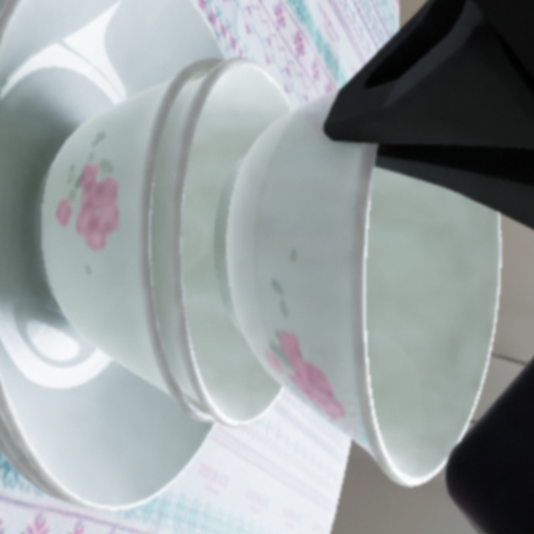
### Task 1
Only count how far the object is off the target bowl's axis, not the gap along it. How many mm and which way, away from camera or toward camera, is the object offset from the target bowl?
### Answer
7.7 mm toward the camera.

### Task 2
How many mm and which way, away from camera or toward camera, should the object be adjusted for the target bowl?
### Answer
7.7 mm away from the camera.

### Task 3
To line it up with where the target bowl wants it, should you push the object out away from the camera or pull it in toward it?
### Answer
Push out

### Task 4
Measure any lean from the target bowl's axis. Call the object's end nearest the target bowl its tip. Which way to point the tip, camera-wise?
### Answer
Toward the camera.

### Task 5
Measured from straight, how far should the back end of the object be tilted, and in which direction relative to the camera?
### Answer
9°, away from the camera

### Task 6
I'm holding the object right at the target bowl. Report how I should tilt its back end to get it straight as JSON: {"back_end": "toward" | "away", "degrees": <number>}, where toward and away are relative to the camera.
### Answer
{"back_end": "away", "degrees": 9}
